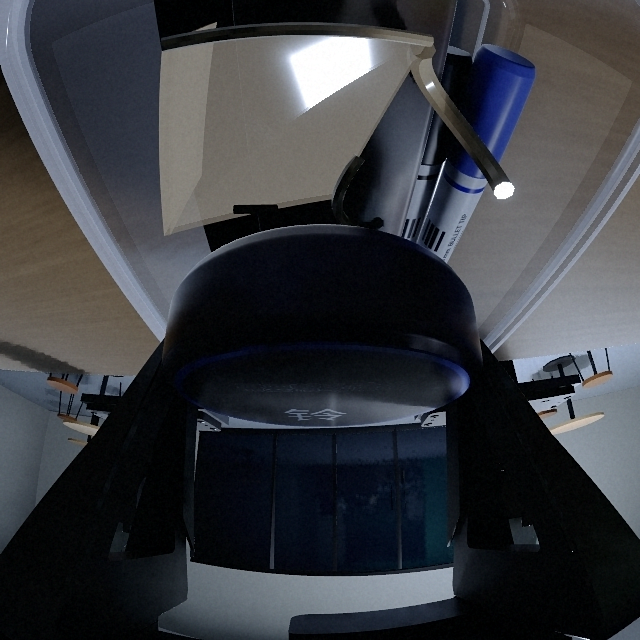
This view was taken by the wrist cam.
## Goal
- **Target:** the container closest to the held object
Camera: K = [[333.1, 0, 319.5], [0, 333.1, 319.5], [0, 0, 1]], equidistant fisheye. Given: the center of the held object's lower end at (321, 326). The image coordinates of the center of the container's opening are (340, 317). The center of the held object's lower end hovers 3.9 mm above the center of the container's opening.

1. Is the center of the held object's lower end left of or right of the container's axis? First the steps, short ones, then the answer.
Leading end at (321, 326), container at (340, 317)
Gap along the axis ≈ 3.9 mm
Pushed straight in, it lands at (321, 314)
Its miss has a component of 18.3 px left
Scale that way ≈ 3.58 px/mm
Offset = 18.3 / 3.58 = 5.1 mm
Answer: Left
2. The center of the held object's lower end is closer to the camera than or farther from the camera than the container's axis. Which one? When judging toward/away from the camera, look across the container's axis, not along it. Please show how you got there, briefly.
Leading end at (321, 326), container at (340, 317)
Gap along the axis ≈ 3.9 mm
Pushed straight in, it lands at (321, 314)
Its miss has a component of 3.0 px closer to the camera
Scale that way ≈ 1.89 px/mm
Offset = 3.0 / 1.89 = 1.6 mm
Answer: Closer
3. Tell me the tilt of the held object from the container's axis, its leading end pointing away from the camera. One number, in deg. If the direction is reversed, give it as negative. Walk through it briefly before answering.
Leading end at (321, 326)
20 mm back along its center line: (322, 399)
If it were straight, that would be at (322, 397)
The difference has a component of 1.6 px farther from the camera
At about 1.23 px/mm, that's 1.6 / 1.23 = 1.3 mm
Its tail end leans asin(1.3 / 20) = 4° that way, so its leading end points closer to the camera
Answer: -4
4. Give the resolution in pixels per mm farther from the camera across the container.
1.9
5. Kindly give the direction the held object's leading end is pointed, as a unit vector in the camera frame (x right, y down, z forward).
[0.00, -0.89, 0.46]
